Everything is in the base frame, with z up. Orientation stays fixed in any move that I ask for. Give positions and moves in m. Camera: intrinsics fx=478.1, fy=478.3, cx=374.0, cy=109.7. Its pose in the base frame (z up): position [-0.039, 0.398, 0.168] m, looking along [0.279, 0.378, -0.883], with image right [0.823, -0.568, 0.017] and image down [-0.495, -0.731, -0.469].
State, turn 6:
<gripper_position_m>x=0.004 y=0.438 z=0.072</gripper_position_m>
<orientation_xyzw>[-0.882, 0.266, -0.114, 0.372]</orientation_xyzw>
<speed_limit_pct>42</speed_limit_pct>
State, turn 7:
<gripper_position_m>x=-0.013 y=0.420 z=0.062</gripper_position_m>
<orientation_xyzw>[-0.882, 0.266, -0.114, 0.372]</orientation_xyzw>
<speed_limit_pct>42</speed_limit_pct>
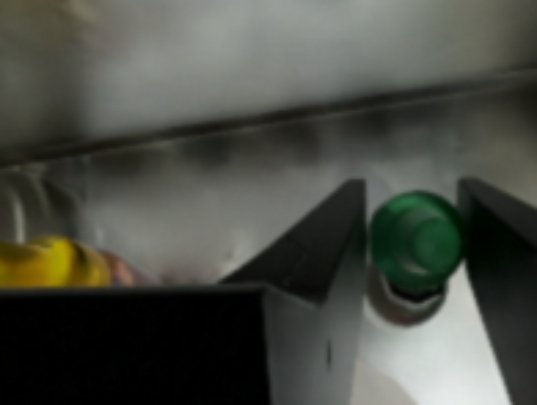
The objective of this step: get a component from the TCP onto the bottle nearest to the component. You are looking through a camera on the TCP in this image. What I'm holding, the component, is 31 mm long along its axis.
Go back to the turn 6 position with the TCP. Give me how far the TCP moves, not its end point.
x=0.017 y=0.018 z=0.010
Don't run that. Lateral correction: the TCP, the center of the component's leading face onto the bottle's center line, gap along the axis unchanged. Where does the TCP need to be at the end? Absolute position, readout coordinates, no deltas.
x=-0.015 y=0.414 z=0.062
